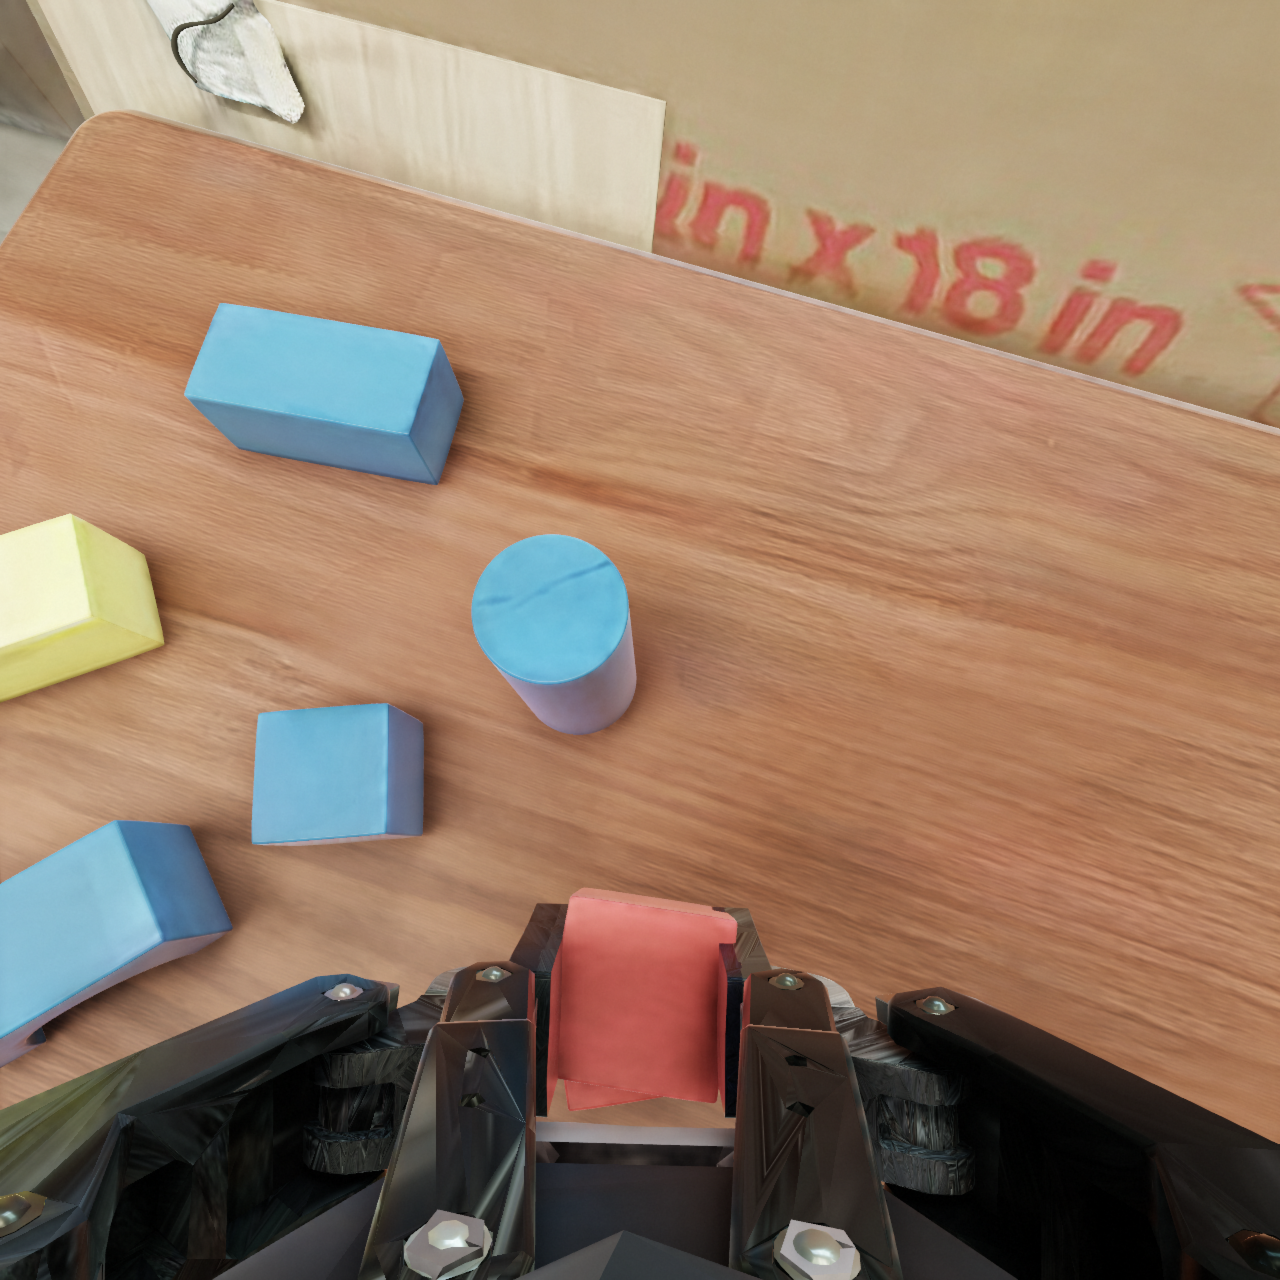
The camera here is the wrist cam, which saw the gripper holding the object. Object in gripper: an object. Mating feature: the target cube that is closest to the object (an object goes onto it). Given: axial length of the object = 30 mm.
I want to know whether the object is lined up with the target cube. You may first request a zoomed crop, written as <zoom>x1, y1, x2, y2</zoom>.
<zoom>460, 790, 870, 1200</zoom>
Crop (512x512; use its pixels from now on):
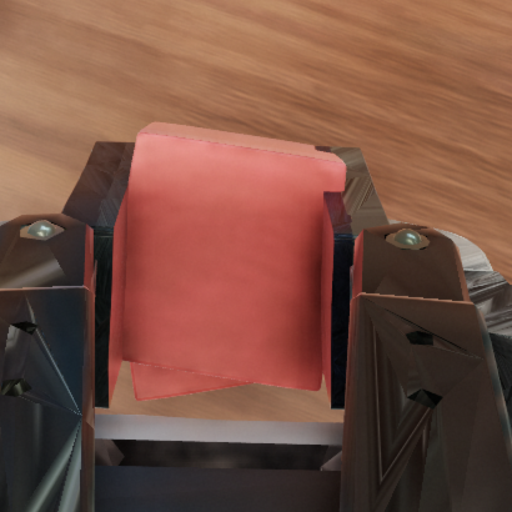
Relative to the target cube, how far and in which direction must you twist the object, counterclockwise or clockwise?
Twist it 18° counterclockwise.
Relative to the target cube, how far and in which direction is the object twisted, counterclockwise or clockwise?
It's twisted 18° clockwise.
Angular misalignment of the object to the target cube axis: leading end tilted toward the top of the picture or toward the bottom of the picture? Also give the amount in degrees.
2° up
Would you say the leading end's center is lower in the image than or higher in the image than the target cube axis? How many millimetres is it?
9 mm higher
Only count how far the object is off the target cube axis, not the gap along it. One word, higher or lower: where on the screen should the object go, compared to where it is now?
lower
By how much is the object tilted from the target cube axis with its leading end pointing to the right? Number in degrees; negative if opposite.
-1
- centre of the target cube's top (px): [211, 287]
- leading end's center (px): [227, 224]
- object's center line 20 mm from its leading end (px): [226, 248]
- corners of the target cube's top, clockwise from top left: [109, 204], [284, 175], [316, 374], [134, 406]
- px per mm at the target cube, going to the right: 6.2
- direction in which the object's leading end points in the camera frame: [0.01, 0.24, 0.97]
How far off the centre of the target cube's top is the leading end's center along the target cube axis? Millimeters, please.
Unclear when looking along the axis: roughly 0 to 9 mm. A look from the side would help.
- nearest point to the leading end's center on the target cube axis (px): [210, 288]
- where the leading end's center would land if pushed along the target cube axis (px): [227, 224]
